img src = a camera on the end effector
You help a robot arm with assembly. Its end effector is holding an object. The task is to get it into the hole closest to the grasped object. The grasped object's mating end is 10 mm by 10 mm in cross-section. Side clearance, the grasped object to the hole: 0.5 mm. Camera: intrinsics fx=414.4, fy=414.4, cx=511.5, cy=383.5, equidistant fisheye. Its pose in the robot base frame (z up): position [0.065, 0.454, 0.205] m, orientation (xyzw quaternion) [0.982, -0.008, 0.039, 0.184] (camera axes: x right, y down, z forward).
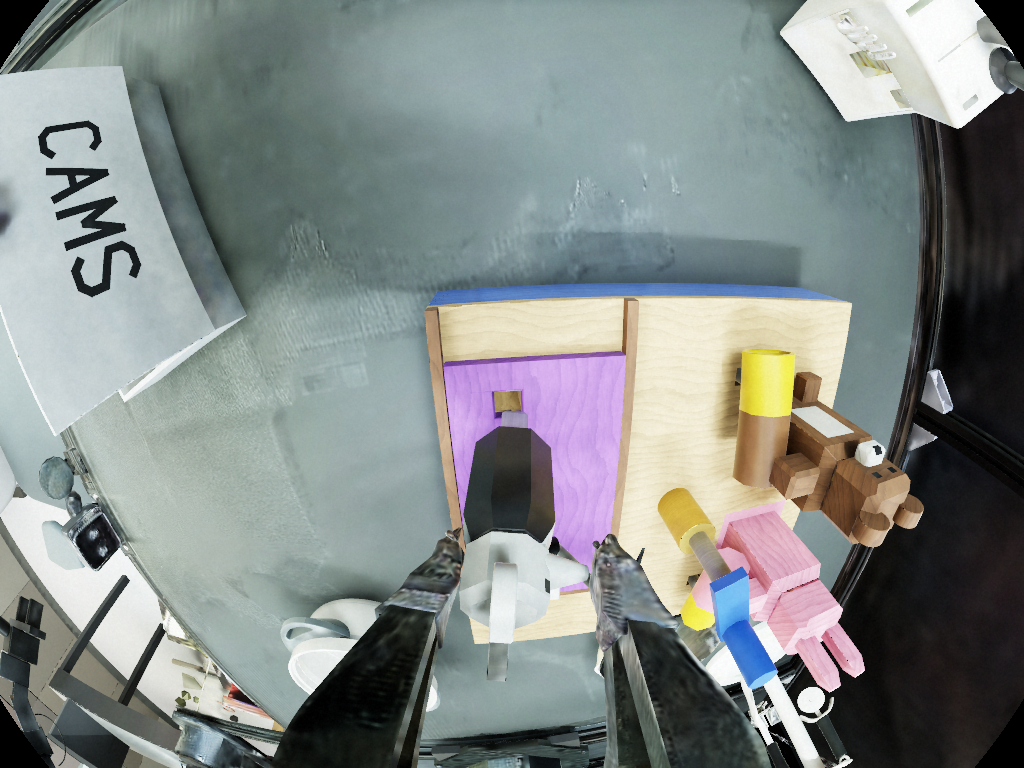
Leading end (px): (514, 418)
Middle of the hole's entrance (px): (508, 404)
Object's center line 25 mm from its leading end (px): (512, 458)
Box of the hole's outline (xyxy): [493, 390, 523, 418]
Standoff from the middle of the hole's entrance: 3.6 mm
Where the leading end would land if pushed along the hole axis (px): (513, 414)
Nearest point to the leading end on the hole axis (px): (509, 408)

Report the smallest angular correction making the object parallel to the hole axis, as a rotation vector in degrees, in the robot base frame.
[-8, 7, 0]

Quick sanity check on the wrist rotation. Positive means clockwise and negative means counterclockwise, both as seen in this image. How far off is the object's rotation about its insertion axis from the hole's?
6°

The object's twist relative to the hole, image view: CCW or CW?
CW

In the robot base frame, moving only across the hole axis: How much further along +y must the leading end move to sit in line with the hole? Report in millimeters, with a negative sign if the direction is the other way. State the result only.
4.3

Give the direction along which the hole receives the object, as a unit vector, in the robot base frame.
[0.00, 0.00, -1.00]

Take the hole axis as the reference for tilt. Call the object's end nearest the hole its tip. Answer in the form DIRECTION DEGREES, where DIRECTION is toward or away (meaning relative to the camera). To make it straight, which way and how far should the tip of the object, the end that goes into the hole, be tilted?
away 7

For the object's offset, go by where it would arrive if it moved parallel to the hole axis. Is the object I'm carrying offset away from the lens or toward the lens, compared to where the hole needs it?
It's offset away from the lens.

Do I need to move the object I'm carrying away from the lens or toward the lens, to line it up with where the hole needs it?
I need to move it toward the lens.

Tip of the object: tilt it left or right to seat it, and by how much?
Left by 8°

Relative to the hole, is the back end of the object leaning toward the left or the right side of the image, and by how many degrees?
Toward the left side, 8 degrees

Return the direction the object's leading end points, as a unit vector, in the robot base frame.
[0.11, 0.15, -0.98]
